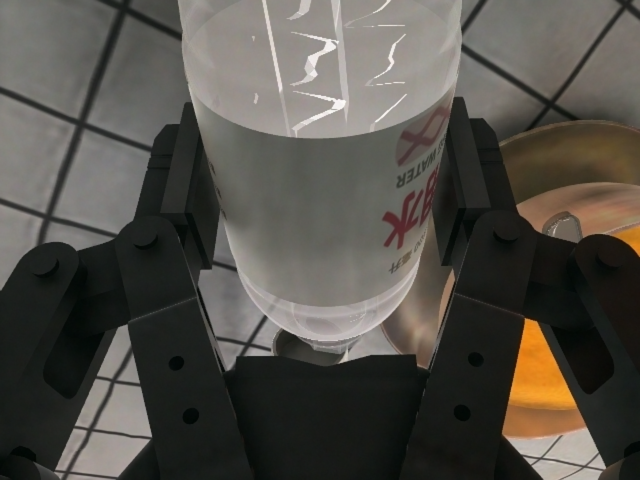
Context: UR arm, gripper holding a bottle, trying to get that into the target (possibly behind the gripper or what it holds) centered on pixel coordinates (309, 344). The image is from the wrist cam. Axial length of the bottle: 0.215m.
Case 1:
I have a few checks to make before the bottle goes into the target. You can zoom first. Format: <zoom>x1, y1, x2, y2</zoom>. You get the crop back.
<zoom>140, 90, 500, 450</zoom>
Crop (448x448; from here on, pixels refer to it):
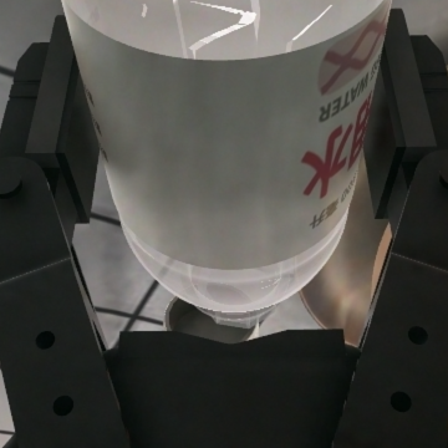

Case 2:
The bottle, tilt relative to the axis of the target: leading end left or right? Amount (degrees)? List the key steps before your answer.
Leading end at (239, 291)
50 mm back along its center line: (237, 185)
If it were straight, that would be at (238, 155)
The difference has a component of 2.9 px left
At about 4.09 px/mm, that's 2.9 / 4.09 = 0.7 mm
Its rear end leans asin(0.7 / 50) = 1° that way, so its leading end points right
So: 1° right

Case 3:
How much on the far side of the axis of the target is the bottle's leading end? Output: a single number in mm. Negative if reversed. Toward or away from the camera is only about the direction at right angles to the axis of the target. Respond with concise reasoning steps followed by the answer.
Leading end at (239, 291), target at (210, 316)
Gap along the axis ≈ 11.1 mm
Pushed straight in, it lands at (239, 316)
Its miss has a component of 1.2 px closer to the camera
Scale that way ≈ 2.52 px/mm
Offset = 1.2 / 2.52 = 0.5 mm
So: -0.5

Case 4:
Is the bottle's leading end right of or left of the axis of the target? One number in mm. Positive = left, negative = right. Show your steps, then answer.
Leading end at (239, 291), target at (210, 316)
Gap along the axis ≈ 11.1 mm
Pushed straight in, it lands at (239, 316)
Its miss has a component of 29.0 px right
Scale that way ≈ 3.25 px/mm
Offset = 29.0 / 3.25 = 8.9 mm
So: -8.9

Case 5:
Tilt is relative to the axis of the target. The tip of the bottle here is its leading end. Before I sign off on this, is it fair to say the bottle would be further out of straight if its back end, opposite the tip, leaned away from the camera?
No
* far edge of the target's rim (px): (210, 285)
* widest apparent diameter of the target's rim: 83 px
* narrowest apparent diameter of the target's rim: 64 px
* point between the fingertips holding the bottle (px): (229, 55)
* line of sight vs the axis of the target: 41°
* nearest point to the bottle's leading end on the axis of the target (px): (209, 291)
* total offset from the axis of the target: 8.9 mm
